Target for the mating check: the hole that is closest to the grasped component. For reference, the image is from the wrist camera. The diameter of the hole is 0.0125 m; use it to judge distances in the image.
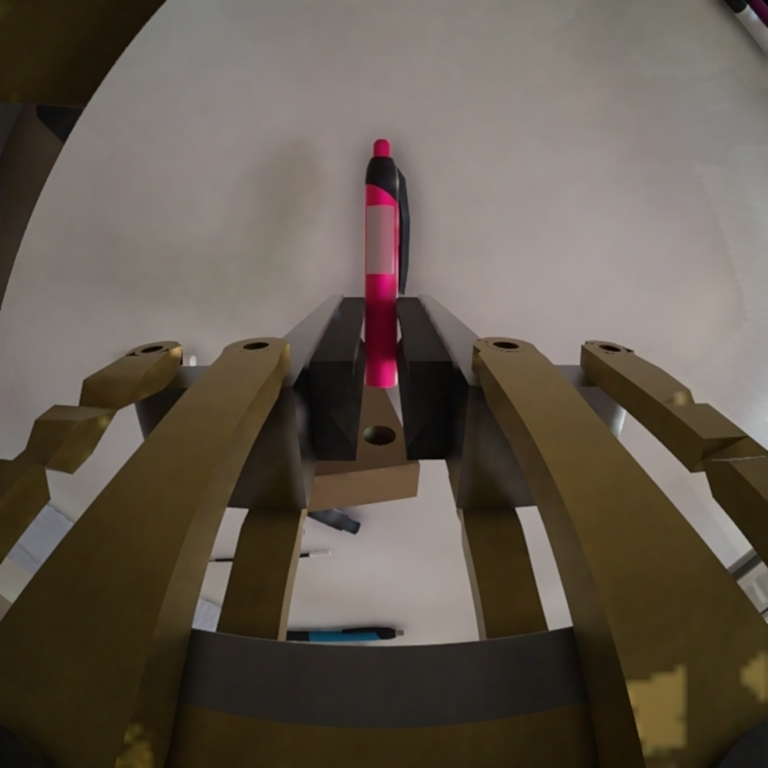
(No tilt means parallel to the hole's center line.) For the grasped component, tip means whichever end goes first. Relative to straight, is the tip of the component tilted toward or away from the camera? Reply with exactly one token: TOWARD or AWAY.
TOWARD
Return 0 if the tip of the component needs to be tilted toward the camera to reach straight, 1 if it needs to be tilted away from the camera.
1
